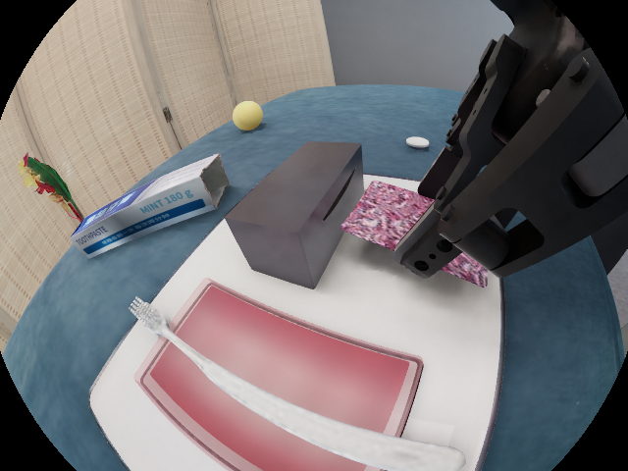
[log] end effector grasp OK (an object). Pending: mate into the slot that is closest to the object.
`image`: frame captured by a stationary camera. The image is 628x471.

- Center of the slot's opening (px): (341, 193)
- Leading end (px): (357, 202)
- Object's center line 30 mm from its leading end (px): (404, 218)
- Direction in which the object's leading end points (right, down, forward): [-0.86, -0.34, 0.37]
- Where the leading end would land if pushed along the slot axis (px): (342, 199)
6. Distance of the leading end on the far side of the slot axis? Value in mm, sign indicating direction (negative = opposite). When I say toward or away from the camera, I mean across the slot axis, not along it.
2.8
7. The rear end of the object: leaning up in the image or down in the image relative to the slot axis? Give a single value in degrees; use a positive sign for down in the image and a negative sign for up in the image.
10
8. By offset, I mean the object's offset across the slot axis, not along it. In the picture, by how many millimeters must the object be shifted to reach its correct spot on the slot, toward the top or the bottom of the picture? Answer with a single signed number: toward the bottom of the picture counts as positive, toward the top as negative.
-4.2 mm
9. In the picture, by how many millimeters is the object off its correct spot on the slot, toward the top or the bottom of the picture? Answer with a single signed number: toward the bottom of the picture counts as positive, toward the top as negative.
+4.2 mm
